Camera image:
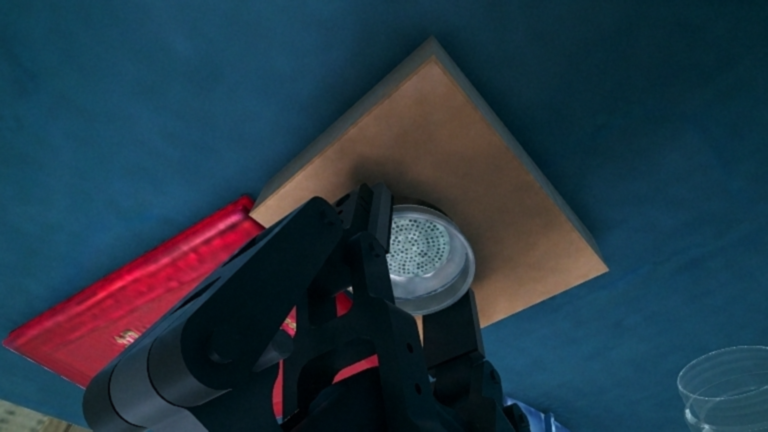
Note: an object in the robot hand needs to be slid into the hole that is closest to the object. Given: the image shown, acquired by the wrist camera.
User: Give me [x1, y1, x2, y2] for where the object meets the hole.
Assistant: [280, 110, 580, 410]
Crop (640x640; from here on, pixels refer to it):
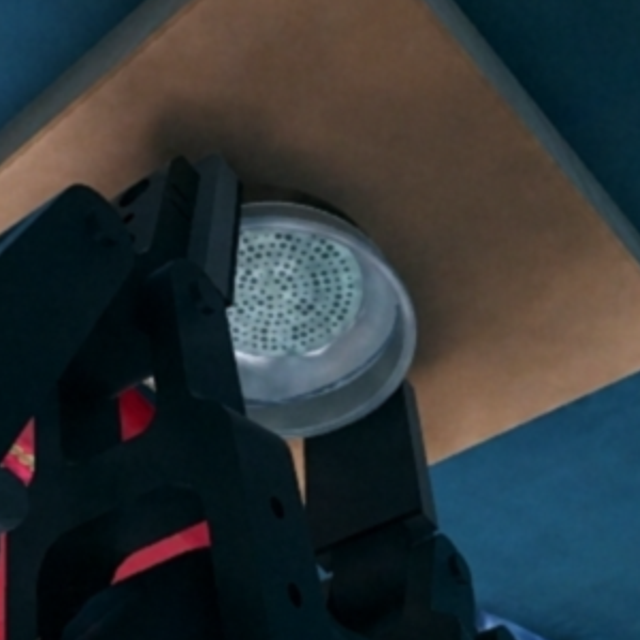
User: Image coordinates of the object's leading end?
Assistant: (273,288)
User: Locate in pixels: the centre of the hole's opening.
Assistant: (252,291)
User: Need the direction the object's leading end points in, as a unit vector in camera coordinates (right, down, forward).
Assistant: [0.07, -0.55, 0.83]
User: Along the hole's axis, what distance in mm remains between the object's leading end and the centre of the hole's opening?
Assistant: 2.0 mm
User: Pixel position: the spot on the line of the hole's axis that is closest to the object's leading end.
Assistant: (251,298)
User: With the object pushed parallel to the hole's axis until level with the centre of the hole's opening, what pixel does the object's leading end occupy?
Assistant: (273,281)
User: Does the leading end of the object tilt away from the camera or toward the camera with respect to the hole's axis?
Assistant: away
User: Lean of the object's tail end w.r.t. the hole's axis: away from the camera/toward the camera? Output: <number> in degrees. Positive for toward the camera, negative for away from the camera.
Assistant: 4
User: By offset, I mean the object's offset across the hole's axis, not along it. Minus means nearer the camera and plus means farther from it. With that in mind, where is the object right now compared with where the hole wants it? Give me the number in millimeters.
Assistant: -2.7 mm
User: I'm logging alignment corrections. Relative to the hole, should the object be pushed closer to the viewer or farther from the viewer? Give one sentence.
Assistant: It should be pushed farther from the viewer.
